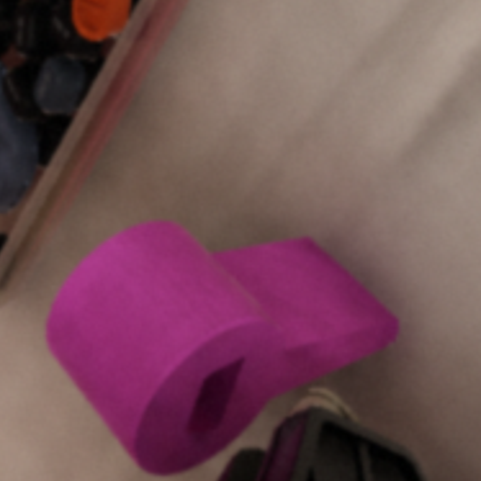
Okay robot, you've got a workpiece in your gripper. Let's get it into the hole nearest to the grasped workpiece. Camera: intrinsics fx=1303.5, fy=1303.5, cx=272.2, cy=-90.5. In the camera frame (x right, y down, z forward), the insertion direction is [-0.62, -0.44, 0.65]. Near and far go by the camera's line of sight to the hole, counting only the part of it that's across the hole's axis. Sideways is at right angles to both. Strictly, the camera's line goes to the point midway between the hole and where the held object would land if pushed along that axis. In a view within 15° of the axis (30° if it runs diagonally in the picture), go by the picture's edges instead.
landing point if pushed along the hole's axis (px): (258,376)

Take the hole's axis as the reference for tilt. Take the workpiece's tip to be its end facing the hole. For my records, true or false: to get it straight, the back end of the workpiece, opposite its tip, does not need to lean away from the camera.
True

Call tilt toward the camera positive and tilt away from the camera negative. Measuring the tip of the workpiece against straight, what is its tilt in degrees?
+21°
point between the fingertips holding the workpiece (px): (308,476)
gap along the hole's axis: 5 mm

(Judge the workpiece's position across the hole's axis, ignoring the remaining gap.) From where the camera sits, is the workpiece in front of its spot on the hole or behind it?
behind

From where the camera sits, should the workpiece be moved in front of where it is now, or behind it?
in front
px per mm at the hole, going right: 10.3
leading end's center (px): (287,408)
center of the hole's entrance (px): (213,399)
